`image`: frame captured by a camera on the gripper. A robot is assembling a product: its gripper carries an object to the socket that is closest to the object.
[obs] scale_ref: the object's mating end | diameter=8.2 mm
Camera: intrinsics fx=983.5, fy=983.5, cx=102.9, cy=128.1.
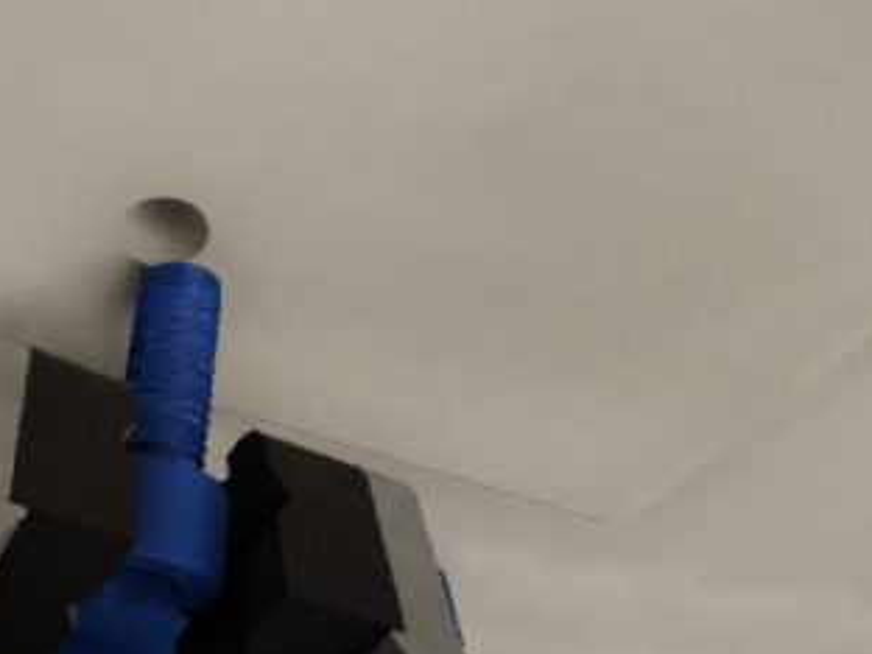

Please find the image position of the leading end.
[181, 285]
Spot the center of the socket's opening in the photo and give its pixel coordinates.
[162, 233]
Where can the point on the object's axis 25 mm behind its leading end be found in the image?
[147, 541]
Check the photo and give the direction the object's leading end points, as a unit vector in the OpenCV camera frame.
[0.17, -0.74, 0.65]
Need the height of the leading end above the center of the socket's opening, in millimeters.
4 mm
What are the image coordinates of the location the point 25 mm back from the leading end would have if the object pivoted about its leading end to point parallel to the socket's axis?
[192, 515]
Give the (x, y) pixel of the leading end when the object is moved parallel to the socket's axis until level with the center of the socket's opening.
[180, 259]
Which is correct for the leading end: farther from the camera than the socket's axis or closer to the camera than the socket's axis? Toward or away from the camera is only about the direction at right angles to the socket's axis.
Farther
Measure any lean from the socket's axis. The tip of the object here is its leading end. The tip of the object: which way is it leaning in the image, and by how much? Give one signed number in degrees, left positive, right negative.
-9°
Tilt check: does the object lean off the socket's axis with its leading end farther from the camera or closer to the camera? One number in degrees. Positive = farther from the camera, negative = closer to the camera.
-11
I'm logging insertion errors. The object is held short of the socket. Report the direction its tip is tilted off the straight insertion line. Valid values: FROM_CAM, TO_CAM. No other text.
TO_CAM
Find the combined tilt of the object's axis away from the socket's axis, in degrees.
14°
